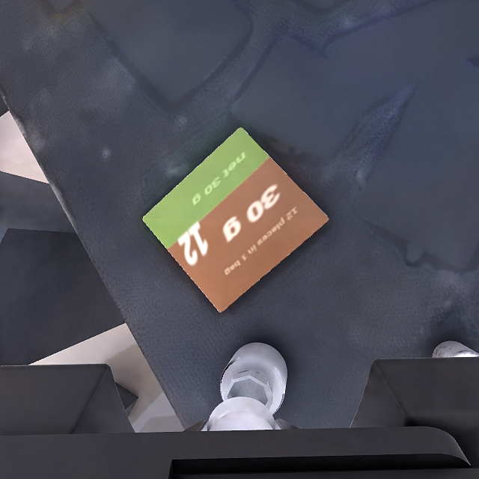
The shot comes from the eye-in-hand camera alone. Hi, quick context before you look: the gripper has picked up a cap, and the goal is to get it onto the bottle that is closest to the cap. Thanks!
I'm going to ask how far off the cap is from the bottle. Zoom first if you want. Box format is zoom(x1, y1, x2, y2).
zoom(160, 309, 330, 479)
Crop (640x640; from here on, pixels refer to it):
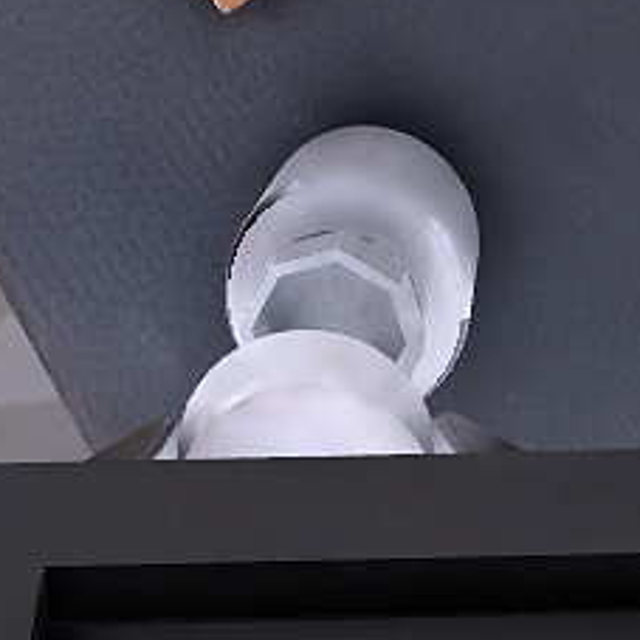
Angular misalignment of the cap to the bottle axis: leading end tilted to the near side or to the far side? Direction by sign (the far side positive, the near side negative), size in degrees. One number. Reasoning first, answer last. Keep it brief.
Leading end at [306, 443]
10 mm back along its center line: [306, 505]
If it were straight, that would be at [291, 490]
The difference has a component of 8.6 px to the far side
At about 9.98 px/mm, that's 8.6 / 9.98 = 0.9 mm
Its rear end leans asin(0.9 / 10) = 5° that way, so its leading end points to the near side
Final answer: -5
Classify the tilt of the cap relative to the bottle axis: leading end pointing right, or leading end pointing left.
Left
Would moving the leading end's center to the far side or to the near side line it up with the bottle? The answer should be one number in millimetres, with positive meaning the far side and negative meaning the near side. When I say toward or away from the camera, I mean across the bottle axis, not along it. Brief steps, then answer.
Leading end at [306, 443], bottle at [329, 341]
Gap along the axis ≈ 19.4 mm
Pushed straight on, it lands at [330, 367]
Its miss has a component of 24.2 px to the far side
Scale that way ≈ 8.29 px/mm
Offset = 24.2 / 8.29 = 2.9 mm
Final answer: -2.9
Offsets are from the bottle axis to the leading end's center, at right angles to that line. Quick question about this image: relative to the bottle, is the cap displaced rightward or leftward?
It's displaced rightward.
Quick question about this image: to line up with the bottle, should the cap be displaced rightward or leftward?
It should be displaced leftward.
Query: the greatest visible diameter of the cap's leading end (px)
253
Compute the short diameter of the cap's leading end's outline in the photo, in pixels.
237
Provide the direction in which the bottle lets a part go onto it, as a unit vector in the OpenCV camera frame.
[0.15, 0.02, 0.99]
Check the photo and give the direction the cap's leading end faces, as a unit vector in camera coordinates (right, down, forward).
[0.00, -0.12, 0.99]
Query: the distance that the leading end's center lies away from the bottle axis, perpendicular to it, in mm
3.1
